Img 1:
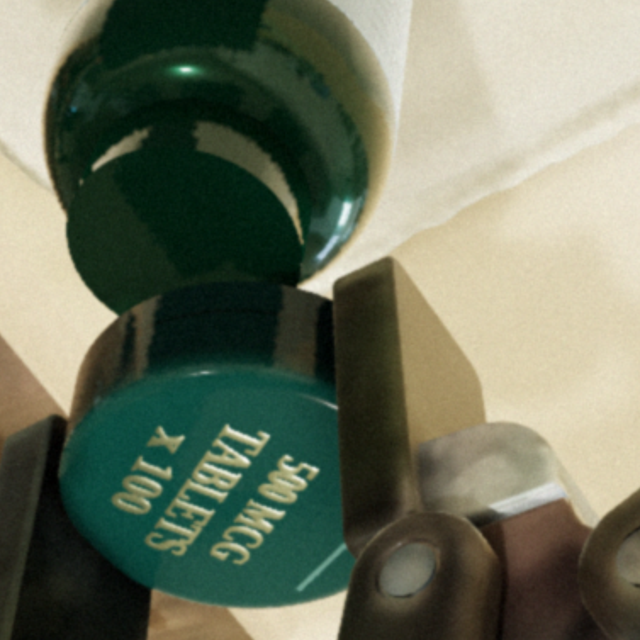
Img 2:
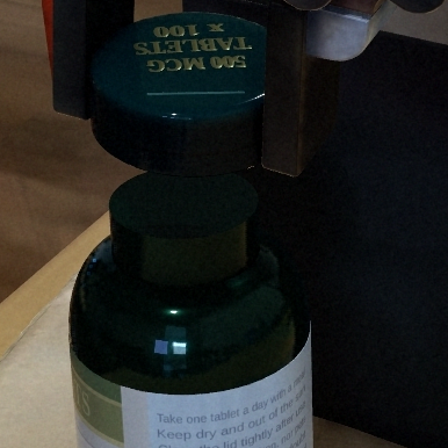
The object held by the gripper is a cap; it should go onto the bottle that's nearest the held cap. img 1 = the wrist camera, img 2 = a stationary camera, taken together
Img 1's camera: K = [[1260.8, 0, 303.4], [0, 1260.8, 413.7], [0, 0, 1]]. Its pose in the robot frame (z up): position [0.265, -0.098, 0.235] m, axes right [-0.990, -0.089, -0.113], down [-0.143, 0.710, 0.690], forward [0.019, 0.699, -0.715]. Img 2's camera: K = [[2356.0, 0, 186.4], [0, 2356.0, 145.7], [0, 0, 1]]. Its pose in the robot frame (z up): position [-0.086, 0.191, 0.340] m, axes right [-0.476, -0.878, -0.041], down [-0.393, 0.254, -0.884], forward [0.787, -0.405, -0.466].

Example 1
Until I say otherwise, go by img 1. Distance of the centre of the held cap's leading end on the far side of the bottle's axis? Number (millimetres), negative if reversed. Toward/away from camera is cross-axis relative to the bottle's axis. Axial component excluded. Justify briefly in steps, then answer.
Img 1: leading end at [248, 412], bottle at [183, 250]
Img 2: leading end at [193, 122], bottle at [183, 201]
Let g be the gap along the axis, d the offset away from img 1's camera, and s the offset to the right in img 1
s ≈ 12.5 mm
In img 1 it looks 15.5 mm out along the axis: 0.62 g + 0.78 d - 0.05 s = 15.5
In img 2 it looks 15.2 mm out along the axis: 0.87 g - 0.15 d - 0.46 s = 15.2
Solving: g = 24.3 mm, d = 1.3 mm
Answer: 1.3
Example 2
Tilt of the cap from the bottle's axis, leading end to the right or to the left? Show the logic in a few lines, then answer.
Leading end at [248, 412]
10 mm back along its center line: [243, 477]
If it were straight, that would be at [235, 475]
The difference has a component of 8.2 px to the right
At about 9.12 px/mm, that's 8.2 / 9.12 = 0.9 mm
Its back end leans asin(0.9 / 10) = 5° that way, so its leading end points to the left
Answer: left
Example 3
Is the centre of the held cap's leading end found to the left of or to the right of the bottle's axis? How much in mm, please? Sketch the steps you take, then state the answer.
Leading end at [248, 412], bottle at [183, 250]
Gap along the axis ≈ 24.2 mm
Pushed straight on, it lands at [275, 283]
Its miss has a component of 97.5 px to the right
Scale that way ≈ 7.83 px/mm
Offset = 97.5 / 7.83 = 12.5 mm
Answer: 12.5 mm right
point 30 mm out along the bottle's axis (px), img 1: [134, 412]
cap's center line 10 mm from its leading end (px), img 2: [193, 78]
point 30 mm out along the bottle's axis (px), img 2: [177, 68]
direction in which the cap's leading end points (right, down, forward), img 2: [0.01, 0.84, 0.54]
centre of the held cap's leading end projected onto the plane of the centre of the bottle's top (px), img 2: [198, 230]
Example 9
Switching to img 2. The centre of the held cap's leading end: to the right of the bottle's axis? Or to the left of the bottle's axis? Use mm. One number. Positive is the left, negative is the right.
-2.7
